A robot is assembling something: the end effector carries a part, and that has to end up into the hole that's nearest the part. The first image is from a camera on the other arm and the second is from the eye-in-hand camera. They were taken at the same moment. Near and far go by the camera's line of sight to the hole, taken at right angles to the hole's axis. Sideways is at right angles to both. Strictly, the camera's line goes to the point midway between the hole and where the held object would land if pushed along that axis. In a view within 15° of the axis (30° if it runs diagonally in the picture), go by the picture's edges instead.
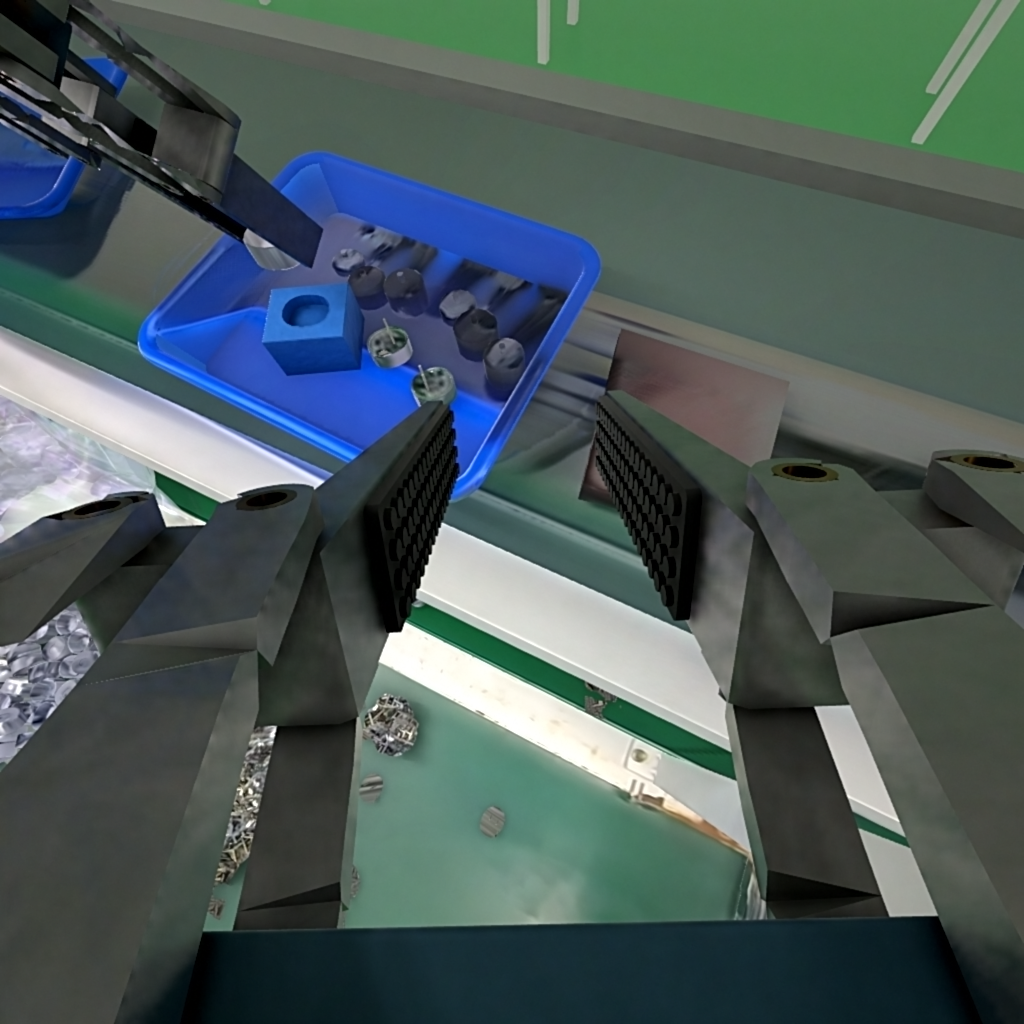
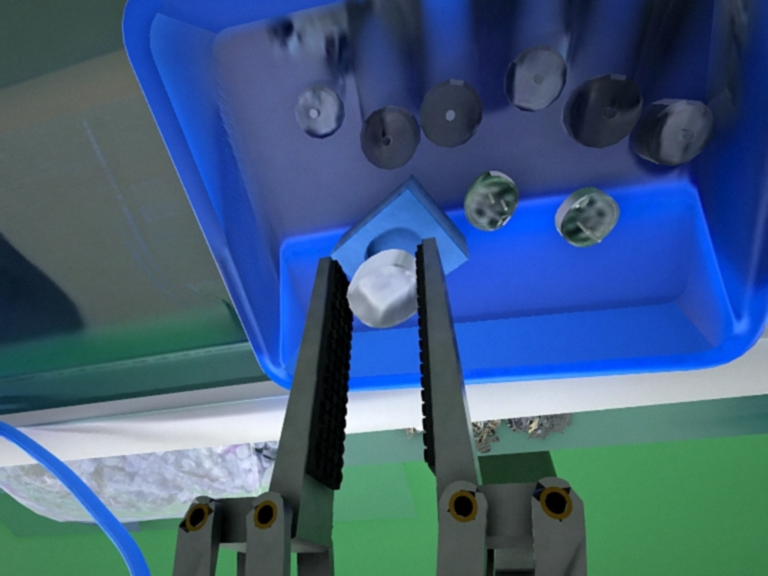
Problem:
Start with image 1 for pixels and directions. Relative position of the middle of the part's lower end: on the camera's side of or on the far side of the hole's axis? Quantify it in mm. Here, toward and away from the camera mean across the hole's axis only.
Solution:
Far side, 0.4 mm
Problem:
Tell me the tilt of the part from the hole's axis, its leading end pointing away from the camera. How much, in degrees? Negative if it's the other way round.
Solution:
-1
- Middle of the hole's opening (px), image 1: (305, 310)
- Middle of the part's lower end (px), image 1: (282, 255)
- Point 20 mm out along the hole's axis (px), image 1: (290, 284)
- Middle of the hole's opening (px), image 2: (395, 256)
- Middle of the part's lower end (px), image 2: (389, 280)
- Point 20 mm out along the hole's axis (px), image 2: (391, 272)
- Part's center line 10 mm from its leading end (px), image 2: (386, 291)
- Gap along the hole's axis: 37.7 mm
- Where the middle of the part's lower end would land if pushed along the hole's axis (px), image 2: (398, 247)
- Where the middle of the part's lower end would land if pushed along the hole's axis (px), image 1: (312, 306)
